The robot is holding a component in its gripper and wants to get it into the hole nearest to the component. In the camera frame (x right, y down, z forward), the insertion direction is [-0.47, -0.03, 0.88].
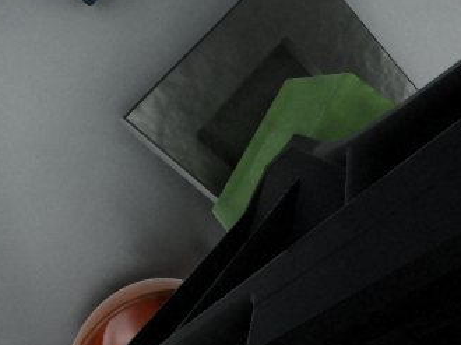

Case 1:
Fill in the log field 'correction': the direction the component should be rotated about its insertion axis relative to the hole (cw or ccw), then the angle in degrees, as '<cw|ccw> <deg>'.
cw 13
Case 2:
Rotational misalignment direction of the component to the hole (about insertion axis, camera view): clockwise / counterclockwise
counterclockwise
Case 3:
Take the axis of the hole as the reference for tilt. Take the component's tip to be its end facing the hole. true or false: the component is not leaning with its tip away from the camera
false
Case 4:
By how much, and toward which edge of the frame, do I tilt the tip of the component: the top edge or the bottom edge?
6° toward the bottom edge
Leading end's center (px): x=310, y=177
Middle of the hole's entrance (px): x=291, y=131
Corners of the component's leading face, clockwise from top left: x=286, y=75, x=396, y=148, x=331, y=269, x=209, y=211
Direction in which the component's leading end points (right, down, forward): [-0.41, -0.13, 0.90]
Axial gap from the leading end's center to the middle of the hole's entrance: 19.1 mm
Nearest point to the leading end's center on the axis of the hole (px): x=311, y=129
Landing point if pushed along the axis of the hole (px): x=290, y=175
